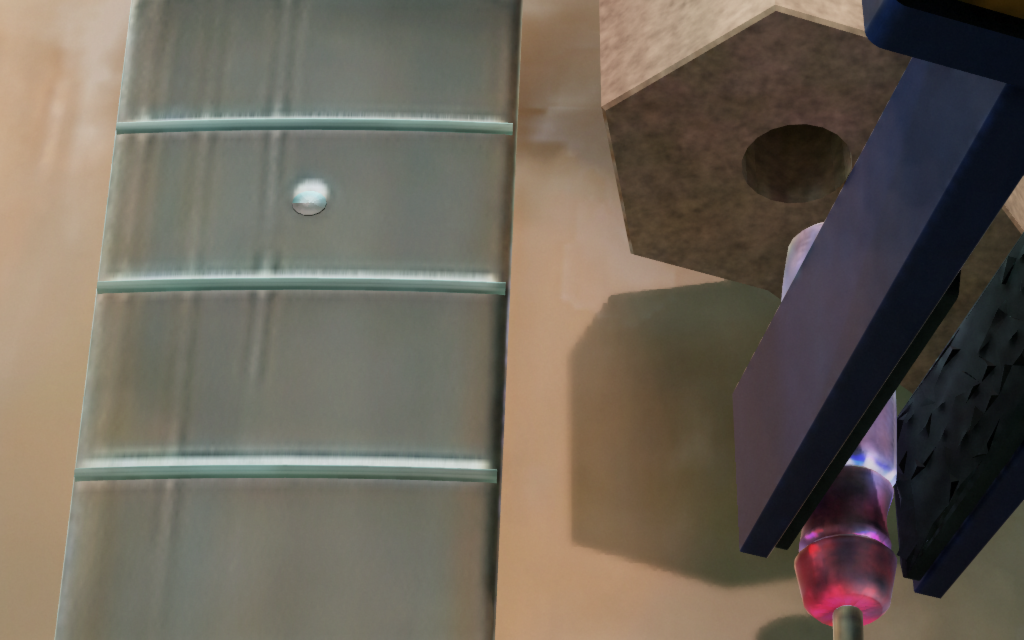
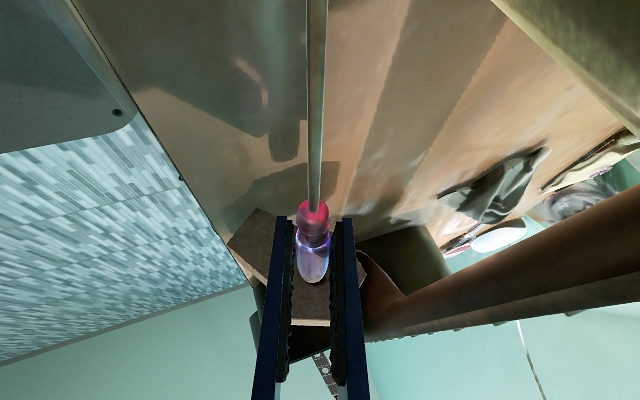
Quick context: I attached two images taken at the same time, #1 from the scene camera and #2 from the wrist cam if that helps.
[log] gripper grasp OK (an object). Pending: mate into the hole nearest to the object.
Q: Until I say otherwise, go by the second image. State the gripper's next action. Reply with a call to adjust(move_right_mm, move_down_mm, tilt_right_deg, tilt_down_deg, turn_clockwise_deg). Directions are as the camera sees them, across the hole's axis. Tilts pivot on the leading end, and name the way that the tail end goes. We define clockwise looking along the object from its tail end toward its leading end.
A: adjust(2.4, -4.4, 1, 8, 0)
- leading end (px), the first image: [833, 242]
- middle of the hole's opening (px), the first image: [796, 164]
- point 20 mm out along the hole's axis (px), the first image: [805, 267]
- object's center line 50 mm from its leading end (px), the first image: [845, 563]
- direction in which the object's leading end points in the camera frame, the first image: [0.03, -0.82, 0.57]
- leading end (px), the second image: [312, 271]
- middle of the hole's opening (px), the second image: [315, 272]
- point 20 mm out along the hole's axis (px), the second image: [317, 262]
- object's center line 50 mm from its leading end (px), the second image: [313, 219]
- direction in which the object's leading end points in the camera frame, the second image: [-0.03, 0.58, 0.81]
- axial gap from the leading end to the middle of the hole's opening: 18.6 mm
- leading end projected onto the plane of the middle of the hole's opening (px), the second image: [311, 279]
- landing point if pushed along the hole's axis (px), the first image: [824, 146]
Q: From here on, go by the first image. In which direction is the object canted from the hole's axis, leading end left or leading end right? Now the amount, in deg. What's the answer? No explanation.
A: right, 2 degrees
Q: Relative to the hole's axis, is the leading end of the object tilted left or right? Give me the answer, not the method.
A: right
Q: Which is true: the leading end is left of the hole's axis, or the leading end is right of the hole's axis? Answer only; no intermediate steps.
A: right
